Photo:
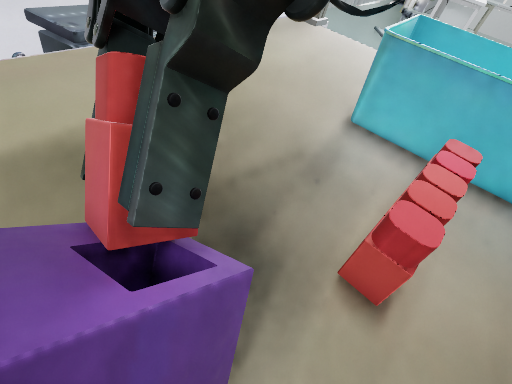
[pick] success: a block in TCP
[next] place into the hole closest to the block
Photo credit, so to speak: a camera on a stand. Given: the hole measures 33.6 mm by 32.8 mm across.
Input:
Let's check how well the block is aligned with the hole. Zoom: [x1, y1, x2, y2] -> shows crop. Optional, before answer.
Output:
[0, 74, 310, 384]
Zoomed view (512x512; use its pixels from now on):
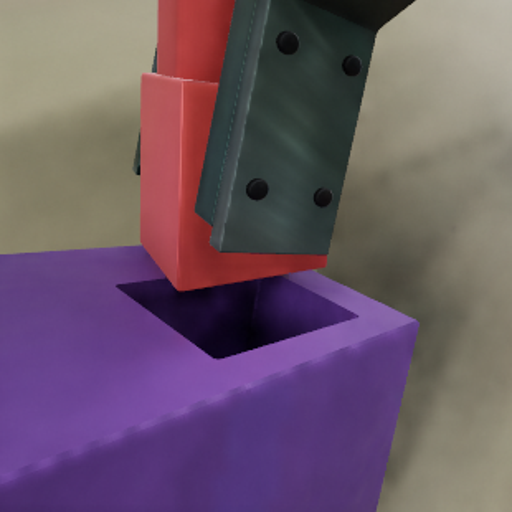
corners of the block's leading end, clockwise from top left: x=138, y=241, x=270, y=229, x=327, y=267, x=177, y=292
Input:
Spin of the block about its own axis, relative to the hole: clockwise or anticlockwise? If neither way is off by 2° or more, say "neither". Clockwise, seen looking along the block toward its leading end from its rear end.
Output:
clockwise
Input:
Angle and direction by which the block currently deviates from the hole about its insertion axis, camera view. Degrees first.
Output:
14° clockwise
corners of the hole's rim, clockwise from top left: x=113, y=285, x=261, y=265, x=361, y=316, x=216, y=360
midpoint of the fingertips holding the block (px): x=213, y=207
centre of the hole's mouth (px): x=244, y=301
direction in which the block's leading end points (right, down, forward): [-0.12, 0.97, 0.20]
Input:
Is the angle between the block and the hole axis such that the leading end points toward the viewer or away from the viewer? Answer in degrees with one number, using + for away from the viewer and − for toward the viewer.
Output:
3
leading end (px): x=233, y=254
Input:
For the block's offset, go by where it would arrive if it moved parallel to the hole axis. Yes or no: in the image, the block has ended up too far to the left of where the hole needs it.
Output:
Yes
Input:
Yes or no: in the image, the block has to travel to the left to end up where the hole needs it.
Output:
No
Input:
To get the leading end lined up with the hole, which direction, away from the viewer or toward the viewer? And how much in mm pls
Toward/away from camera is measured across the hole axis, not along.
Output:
toward, 18.7 mm
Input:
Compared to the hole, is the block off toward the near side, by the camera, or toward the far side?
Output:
Toward the far side, 18.7 mm.
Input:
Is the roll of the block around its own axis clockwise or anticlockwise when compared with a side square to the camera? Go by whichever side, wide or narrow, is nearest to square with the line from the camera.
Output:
anticlockwise
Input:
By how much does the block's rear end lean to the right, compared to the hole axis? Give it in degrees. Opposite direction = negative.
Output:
-7
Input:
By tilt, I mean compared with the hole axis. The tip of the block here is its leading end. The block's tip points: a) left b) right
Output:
b
